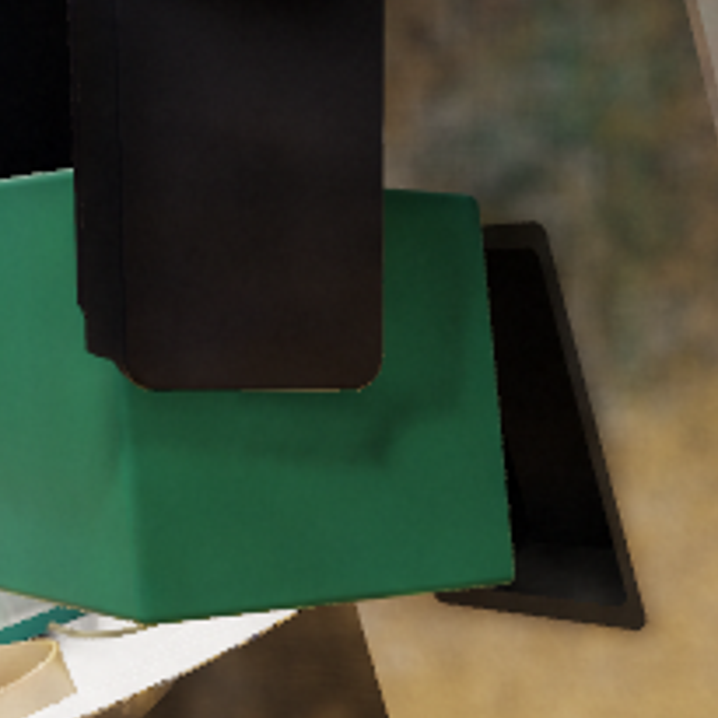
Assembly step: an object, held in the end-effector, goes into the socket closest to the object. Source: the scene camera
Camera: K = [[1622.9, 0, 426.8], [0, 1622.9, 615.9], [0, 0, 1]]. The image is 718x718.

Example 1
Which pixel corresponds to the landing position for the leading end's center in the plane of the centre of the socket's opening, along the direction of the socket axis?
(493, 361)
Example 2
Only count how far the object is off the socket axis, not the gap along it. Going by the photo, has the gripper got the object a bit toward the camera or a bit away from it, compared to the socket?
A bit toward the camera, 3.5 mm.
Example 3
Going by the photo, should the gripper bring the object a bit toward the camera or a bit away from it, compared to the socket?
A bit away from the camera, 3.5 mm.
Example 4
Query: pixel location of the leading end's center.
(410, 387)
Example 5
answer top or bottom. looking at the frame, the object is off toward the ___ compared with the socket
top
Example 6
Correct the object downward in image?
Yes
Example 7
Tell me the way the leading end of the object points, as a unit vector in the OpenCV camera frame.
[0.74, -0.08, 0.67]
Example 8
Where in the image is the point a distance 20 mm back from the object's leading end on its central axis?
(213, 382)
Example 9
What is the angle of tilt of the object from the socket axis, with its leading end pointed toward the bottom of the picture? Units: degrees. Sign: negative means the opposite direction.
+14
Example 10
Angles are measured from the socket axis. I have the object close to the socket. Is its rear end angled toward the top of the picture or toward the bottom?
Top
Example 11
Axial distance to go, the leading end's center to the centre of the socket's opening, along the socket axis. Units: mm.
10.7 mm
